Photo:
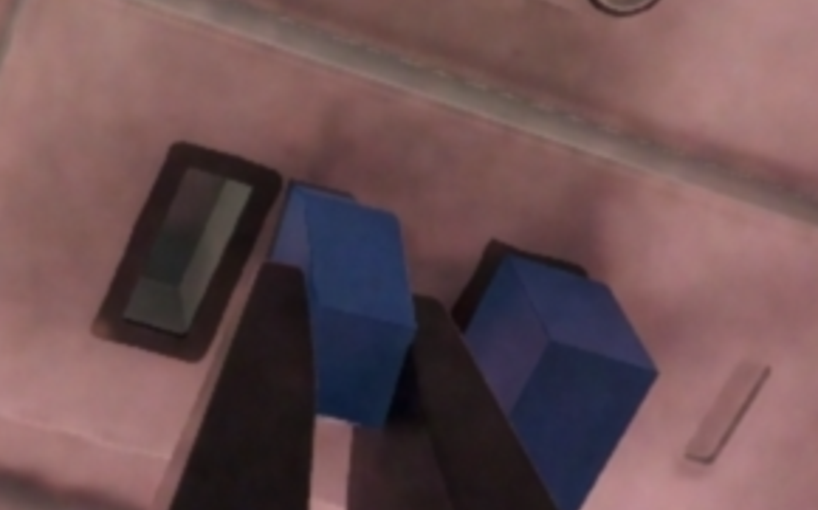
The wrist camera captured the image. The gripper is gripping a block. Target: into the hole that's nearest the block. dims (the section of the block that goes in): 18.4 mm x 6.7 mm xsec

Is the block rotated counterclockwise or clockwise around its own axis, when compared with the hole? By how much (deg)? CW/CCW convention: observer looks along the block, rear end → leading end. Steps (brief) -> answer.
Across its leading end, its midline runs from (263, 263) to (325, 278)
Matched to the hole, that would run from (264, 261) to (324, 280)
So it's rolled about 5° counterclockwise
Final answer: 5° counterclockwise
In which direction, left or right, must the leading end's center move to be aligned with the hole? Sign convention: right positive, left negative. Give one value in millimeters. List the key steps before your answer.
Leading end at (294, 270), hole at (186, 255)
Gap along the axis ≈ 4.3 mm
Pushed straight in, it lands at (289, 249)
Its miss has a component of 101.6 px right
Scale that way ≈ 9.69 px/mm
Offset = 101.6 / 9.69 = 10.5 mm
Final answer: -10.5
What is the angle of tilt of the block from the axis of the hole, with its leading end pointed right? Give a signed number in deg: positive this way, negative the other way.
-5
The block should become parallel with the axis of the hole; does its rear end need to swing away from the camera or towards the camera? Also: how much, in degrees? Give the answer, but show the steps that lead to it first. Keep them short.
If it were straight, the block would be seen about 32° from end-on
It's seen about 22° from end-on
Its rear end leans 32 - 22 = 10° towards the camera, so its leading end points away from the camera
Final answer: 10° away
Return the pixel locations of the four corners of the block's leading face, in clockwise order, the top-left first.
(289, 178), (352, 193), (299, 360), (238, 347)
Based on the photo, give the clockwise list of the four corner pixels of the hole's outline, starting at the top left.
(187, 165), (256, 187), (186, 340), (119, 321)
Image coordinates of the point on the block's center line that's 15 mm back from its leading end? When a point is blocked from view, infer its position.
(325, 323)
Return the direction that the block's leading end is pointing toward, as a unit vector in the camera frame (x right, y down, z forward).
[-0.11, -0.24, 0.96]
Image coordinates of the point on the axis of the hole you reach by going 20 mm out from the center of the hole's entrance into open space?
(202, 363)
